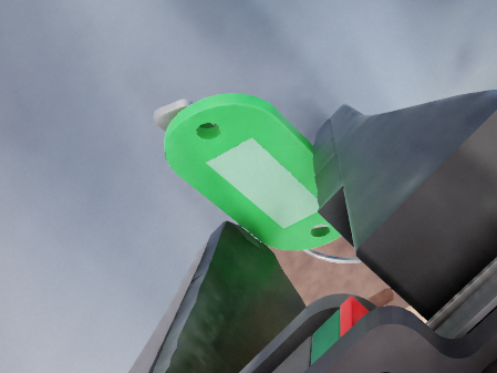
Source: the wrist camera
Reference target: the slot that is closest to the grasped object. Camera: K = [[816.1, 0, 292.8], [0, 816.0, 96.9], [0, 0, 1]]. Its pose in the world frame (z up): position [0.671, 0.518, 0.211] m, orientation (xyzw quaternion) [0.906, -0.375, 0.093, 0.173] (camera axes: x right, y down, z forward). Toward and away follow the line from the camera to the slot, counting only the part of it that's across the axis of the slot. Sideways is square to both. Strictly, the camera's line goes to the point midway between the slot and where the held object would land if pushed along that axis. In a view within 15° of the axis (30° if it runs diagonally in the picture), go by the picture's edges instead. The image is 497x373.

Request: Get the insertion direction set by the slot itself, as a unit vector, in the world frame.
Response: [0.00, -0.95, -0.31]

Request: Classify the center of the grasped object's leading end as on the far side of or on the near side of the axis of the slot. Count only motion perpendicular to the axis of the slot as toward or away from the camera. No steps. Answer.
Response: near side

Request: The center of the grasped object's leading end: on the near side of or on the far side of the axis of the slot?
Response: near side

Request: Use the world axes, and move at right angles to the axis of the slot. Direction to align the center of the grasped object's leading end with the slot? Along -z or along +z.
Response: -z

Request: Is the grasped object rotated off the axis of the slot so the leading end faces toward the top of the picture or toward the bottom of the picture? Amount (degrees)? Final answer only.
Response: up, 1 degree

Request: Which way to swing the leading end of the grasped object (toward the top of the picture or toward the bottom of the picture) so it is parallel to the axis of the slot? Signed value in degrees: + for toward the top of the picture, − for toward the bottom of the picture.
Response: -1

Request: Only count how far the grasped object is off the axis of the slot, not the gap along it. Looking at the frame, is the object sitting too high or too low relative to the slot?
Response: Too high

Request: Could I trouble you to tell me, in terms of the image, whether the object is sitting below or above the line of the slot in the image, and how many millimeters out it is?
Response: Above, 9.7 mm

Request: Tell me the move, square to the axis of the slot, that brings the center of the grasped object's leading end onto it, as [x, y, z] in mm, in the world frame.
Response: [-9.9, 0.5, -1.4]

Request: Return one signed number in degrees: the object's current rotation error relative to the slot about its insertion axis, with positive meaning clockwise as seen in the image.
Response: 24

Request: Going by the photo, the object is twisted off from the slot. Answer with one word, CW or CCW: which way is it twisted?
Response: CW

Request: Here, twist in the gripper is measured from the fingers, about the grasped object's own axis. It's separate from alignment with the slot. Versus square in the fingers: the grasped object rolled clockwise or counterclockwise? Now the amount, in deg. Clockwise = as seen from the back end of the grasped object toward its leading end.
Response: clockwise, 35 degrees

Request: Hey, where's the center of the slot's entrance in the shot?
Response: (355, 314)

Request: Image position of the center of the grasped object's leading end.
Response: (359, 260)

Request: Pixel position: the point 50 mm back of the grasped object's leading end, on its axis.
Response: (220, 145)

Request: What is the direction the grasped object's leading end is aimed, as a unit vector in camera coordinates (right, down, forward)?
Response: [0.54, 0.54, 0.65]

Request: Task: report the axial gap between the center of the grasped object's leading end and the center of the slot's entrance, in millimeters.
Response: 14.3 mm

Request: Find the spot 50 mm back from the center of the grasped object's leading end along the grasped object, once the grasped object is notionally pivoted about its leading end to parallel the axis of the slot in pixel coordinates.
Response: (226, 142)

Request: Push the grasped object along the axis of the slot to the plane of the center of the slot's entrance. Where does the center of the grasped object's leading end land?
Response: (389, 287)
